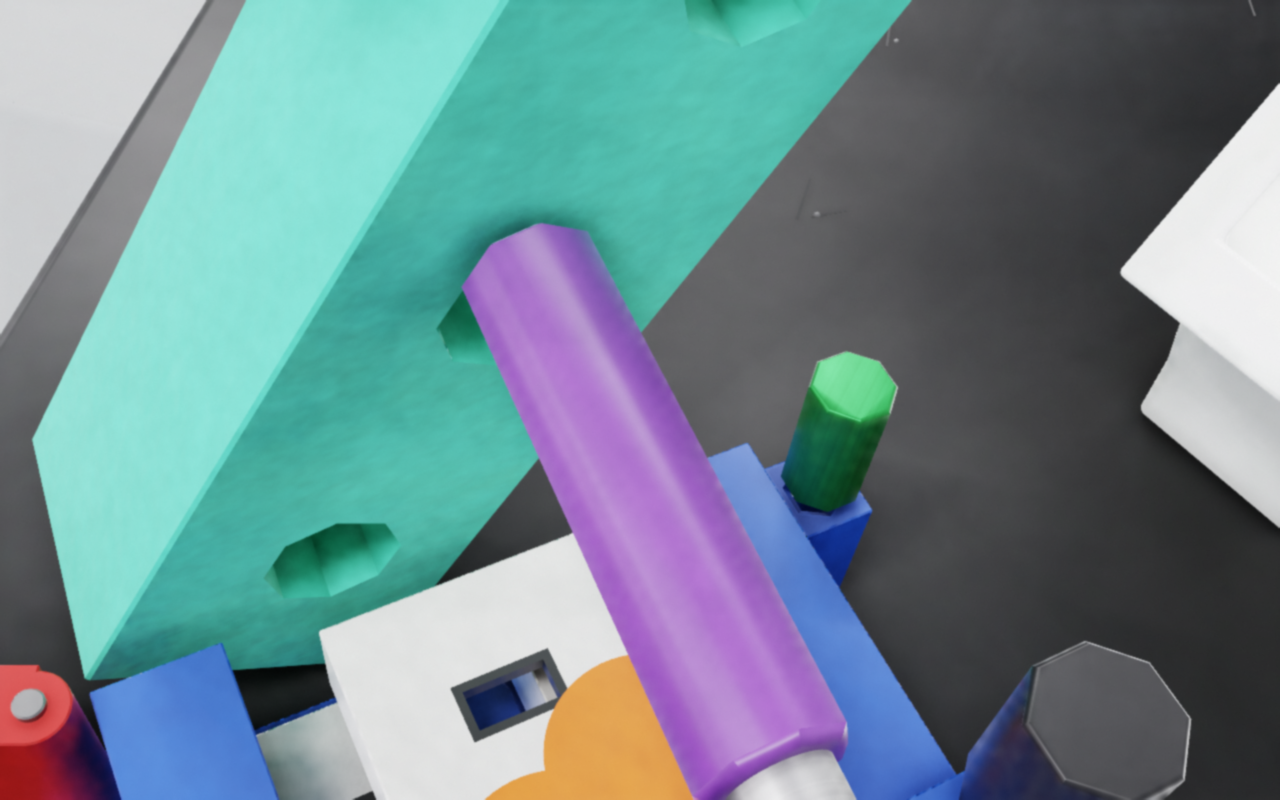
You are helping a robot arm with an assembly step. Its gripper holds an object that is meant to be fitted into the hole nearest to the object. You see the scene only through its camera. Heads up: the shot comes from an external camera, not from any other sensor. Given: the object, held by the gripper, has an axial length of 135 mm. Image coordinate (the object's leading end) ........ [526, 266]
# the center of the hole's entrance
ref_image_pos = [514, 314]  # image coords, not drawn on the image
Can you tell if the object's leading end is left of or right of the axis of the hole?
right

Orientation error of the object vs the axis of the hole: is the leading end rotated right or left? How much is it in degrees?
0 deg

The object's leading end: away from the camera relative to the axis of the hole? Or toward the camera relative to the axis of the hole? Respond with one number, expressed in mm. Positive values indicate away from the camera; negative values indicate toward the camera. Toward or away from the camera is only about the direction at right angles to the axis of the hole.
-13

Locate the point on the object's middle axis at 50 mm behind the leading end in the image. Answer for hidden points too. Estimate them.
[679, 578]

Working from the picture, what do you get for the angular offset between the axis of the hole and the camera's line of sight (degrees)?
54 deg

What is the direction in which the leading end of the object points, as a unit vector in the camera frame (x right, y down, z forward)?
[-0.39, -0.77, 0.51]

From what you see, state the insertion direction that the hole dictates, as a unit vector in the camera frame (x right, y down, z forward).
[-0.39, -0.77, 0.51]

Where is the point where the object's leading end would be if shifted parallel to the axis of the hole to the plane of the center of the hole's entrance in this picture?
[519, 251]

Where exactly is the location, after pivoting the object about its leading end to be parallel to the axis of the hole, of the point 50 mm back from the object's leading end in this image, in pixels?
[676, 579]
